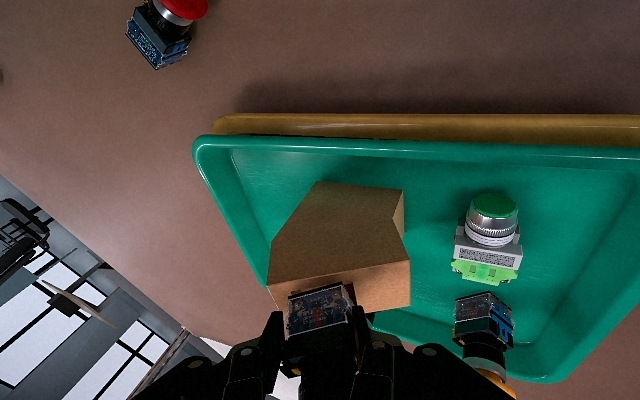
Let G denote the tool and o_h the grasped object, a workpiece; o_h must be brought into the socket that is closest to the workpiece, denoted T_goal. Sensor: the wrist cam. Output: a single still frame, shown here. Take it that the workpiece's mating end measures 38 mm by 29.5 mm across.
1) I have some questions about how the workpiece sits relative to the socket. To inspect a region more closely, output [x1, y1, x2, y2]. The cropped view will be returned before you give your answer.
[190, 200, 390, 400]
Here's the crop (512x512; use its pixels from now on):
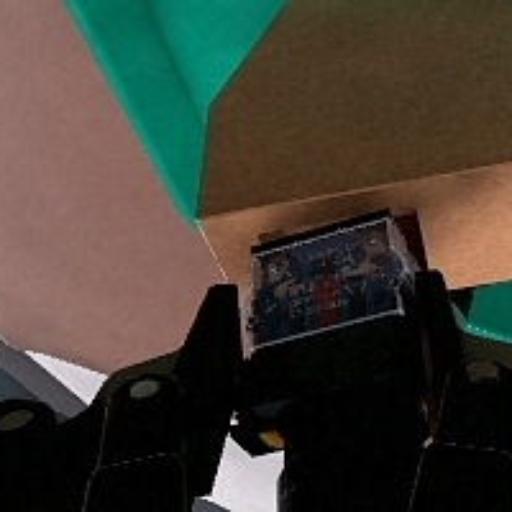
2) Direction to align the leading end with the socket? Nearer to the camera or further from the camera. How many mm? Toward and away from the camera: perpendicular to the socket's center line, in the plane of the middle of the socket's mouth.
Further, 5.1 mm
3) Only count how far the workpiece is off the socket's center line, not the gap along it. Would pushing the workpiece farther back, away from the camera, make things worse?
No
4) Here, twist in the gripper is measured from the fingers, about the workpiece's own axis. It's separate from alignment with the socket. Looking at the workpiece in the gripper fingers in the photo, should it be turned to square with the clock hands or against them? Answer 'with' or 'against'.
with
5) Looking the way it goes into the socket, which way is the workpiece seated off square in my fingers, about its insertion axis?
Counterclockwise
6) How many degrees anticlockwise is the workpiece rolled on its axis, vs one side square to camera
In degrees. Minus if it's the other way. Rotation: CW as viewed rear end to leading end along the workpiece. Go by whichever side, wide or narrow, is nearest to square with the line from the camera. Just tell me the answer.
+17.6
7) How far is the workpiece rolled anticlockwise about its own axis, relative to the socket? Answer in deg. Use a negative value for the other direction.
+9.2
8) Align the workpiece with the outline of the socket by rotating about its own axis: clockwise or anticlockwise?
Clockwise
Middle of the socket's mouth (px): [347, 256]
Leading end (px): [339, 260]
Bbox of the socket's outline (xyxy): [256, 206, 430, 301]
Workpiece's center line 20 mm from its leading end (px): [345, 340]
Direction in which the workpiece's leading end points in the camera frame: [-0.06, -0.58, 0.81]
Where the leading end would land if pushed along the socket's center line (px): [338, 245]
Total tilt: 0.0 deg
